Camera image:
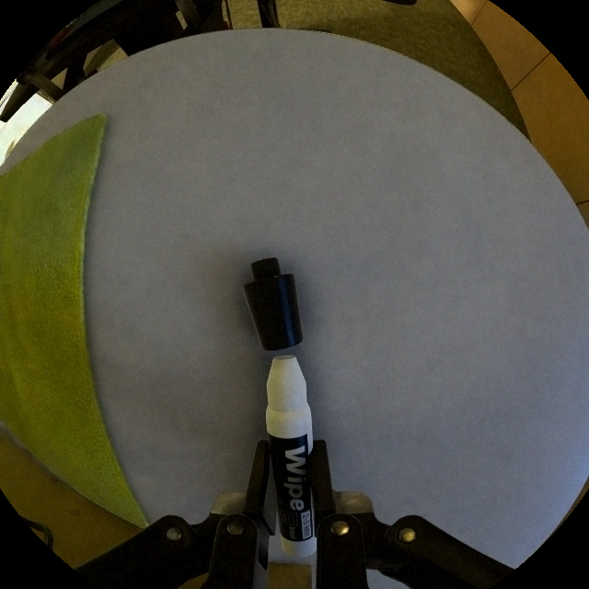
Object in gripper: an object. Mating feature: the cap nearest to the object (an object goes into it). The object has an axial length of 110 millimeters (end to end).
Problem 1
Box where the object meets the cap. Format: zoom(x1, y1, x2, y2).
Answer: zoom(180, 280, 360, 460)
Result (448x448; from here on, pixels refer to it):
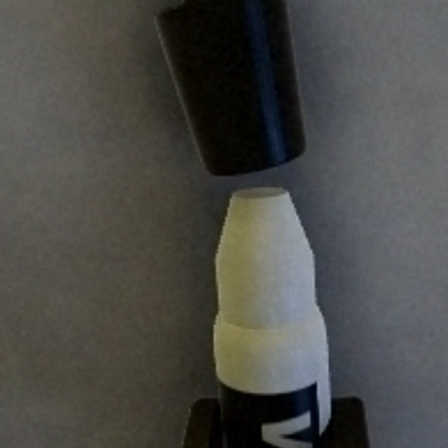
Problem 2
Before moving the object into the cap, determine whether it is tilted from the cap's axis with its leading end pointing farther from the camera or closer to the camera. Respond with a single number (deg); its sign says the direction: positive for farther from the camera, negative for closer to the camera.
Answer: 5
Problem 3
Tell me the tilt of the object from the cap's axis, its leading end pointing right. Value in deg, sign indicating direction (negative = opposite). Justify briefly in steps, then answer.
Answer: Leading end at (259, 192)
30 mm back along its center line: (272, 375)
If it were straight, that would be at (303, 362)
The difference has a component of 32.9 px left
At about 6.37 px/mm, that's 32.9 / 6.37 = 5.2 mm
Its tail end leans asin(5.2 / 30) = 10° that way, so its leading end points right
=> 10
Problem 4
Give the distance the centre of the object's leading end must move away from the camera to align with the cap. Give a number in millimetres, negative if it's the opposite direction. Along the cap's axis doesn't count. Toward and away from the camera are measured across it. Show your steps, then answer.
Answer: Leading end at (259, 192), cap at (255, 157)
Gap along the axis ≈ 5.1 mm
Pushed straight in, it lands at (251, 159)
Its miss has a component of 1.0 px closer to the camera
Scale that way ≈ 1.51 px/mm
Offset = 1.0 / 1.51 = 0.7 mm
=> 0.7
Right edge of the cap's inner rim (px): (305, 145)
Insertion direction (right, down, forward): [-0.22, -0.97, -0.04]
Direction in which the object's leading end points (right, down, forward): [-0.06, -1.00, 0.06]
